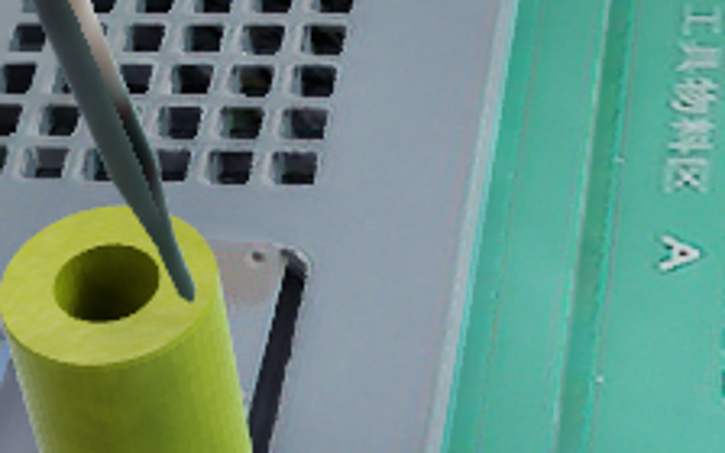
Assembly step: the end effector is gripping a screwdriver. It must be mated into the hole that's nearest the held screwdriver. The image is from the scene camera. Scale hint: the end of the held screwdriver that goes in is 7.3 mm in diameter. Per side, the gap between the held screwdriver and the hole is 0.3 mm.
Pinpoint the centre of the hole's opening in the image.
[106, 282]
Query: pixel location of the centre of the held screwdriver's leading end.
[191, 300]
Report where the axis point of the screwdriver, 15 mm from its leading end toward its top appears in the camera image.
[132, 166]
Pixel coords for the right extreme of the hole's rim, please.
[159, 271]
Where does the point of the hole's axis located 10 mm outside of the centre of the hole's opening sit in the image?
[83, 185]
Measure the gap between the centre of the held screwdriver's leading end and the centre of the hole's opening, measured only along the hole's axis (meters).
0.001
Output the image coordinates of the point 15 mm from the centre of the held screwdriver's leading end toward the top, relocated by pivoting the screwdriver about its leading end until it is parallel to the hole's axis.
[160, 149]
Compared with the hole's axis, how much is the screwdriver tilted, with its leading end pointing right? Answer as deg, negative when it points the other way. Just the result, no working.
8
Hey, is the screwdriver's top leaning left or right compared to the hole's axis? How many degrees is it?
8° left
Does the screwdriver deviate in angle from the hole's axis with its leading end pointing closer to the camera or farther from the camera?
Farther
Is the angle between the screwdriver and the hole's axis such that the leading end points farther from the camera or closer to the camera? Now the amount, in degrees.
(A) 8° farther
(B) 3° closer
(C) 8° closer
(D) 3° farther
D
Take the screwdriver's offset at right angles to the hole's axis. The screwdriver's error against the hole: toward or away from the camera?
Toward
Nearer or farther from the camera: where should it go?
farther
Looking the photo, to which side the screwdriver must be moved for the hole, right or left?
Left
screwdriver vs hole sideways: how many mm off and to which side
6 mm, right
